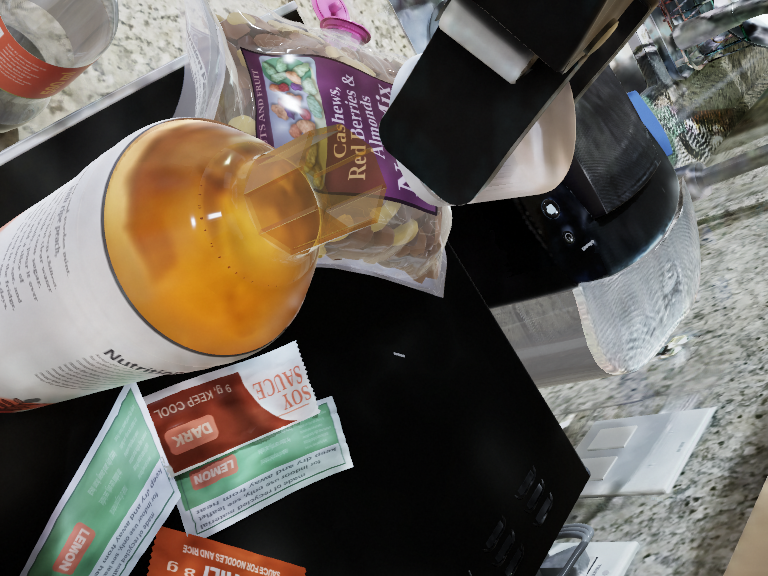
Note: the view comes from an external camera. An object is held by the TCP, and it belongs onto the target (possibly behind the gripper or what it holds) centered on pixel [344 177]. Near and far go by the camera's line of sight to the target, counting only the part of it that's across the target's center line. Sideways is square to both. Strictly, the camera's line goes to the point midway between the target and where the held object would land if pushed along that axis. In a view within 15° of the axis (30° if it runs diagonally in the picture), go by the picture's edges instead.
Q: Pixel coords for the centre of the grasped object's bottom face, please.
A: (435, 130)
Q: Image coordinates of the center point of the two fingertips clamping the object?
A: (466, 145)
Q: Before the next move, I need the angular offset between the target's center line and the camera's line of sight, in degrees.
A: 46
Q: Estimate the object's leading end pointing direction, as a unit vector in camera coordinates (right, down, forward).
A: [-0.78, 0.06, 0.62]
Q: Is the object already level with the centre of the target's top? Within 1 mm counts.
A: no
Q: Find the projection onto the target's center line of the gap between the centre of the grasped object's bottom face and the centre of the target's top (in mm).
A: 28.8
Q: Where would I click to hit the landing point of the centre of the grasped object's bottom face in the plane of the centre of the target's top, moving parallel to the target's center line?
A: (342, 174)
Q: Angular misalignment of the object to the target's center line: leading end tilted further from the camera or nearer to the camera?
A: nearer
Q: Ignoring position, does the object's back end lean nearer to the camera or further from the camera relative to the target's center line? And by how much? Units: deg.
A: 3° further
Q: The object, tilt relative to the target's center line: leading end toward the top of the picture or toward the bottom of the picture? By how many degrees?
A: 12° up
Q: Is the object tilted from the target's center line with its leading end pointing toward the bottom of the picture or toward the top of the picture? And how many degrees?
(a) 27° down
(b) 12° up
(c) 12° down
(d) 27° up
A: b
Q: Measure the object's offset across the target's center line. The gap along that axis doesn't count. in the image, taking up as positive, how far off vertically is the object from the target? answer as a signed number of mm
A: +0.8 mm
